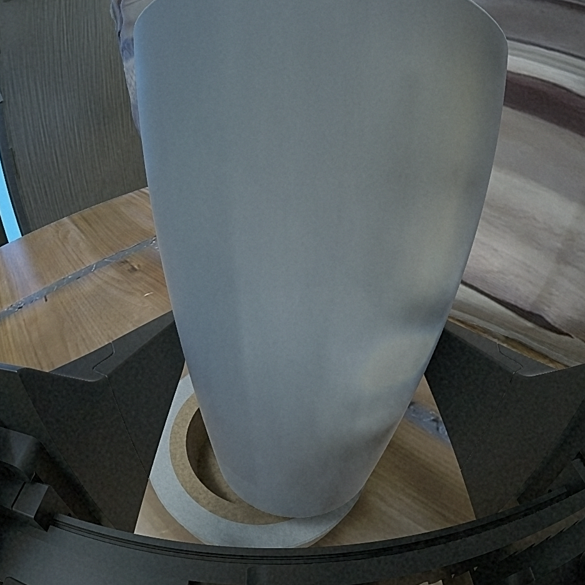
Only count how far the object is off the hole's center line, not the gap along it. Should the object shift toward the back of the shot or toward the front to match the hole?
Toward the back

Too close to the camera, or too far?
Too close.

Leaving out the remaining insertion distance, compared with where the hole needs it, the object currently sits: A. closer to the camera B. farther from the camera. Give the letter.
A

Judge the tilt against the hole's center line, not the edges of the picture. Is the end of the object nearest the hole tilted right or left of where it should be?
right

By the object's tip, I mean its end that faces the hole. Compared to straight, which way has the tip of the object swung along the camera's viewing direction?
Toward the camera

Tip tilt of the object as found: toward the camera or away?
As found, the tip is tilted 10° toward the camera.

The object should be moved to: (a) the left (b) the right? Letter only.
a

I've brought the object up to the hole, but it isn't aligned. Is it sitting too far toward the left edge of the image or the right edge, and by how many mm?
The right edge, 19 mm

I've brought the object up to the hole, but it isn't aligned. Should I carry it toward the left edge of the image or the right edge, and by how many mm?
The left edge, 19 mm
